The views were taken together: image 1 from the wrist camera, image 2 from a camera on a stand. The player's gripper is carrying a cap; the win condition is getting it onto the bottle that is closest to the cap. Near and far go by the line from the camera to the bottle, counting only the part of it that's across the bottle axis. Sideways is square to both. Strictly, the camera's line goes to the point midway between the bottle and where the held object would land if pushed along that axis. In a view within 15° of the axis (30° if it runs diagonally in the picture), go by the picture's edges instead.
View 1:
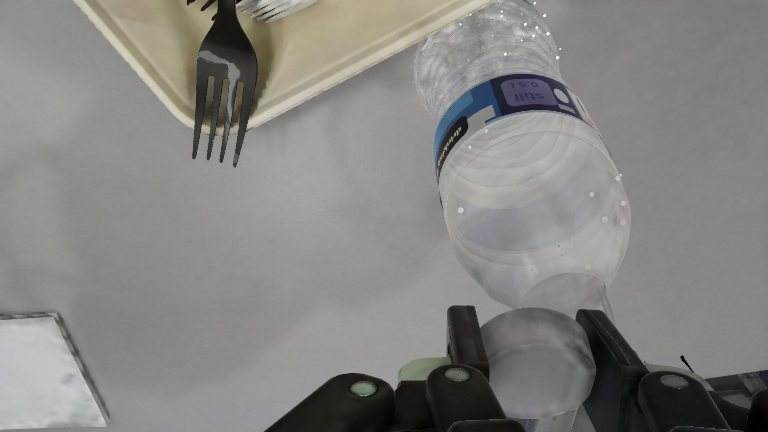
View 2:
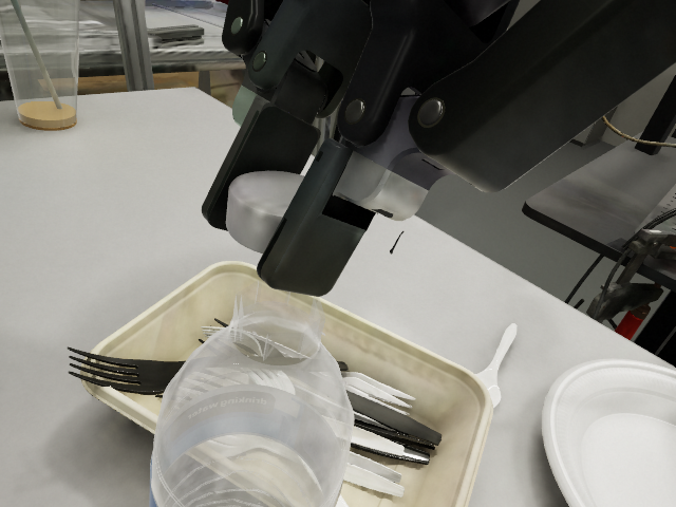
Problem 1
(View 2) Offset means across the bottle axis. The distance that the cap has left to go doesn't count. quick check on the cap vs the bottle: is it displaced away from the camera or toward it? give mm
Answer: away from the camera, 17 mm

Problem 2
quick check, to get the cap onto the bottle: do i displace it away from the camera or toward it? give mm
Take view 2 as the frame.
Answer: toward the camera, 17 mm

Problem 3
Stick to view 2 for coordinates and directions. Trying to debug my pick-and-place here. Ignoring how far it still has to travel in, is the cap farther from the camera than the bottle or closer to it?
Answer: Farther

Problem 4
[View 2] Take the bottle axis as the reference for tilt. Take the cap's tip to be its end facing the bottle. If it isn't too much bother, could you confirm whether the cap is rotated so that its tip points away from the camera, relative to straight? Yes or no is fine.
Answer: No

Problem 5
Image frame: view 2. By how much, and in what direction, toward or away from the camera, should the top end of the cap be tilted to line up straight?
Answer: 3° toward the camera

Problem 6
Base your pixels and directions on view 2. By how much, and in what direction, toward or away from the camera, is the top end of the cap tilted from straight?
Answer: 3° away from the camera

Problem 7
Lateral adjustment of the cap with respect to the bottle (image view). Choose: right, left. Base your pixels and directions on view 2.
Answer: Right
